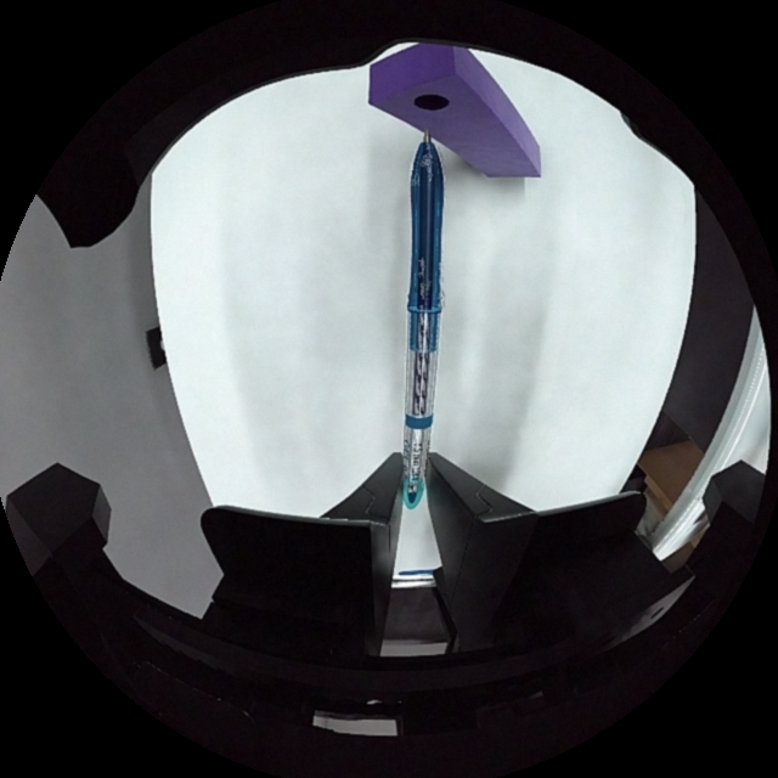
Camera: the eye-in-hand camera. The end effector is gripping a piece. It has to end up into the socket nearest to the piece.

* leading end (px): [426, 128]
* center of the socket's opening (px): [431, 102]
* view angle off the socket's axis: 57°
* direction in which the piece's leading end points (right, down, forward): [0.00, -0.89, -0.45]
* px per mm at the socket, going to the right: 3.3
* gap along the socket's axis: 12.9 mm
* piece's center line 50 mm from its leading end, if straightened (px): [424, 292]
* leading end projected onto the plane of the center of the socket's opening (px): [426, 95]

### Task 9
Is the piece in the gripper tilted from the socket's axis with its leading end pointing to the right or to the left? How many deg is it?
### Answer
0°

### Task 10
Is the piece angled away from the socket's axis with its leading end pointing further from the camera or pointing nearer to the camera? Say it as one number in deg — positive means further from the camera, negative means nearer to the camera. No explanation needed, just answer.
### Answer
-1

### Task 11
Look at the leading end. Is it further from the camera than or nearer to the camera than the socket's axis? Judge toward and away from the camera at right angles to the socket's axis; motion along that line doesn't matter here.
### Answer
nearer

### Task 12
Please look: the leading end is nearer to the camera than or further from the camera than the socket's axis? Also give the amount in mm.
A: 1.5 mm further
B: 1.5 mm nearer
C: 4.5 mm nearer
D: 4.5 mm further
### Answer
C
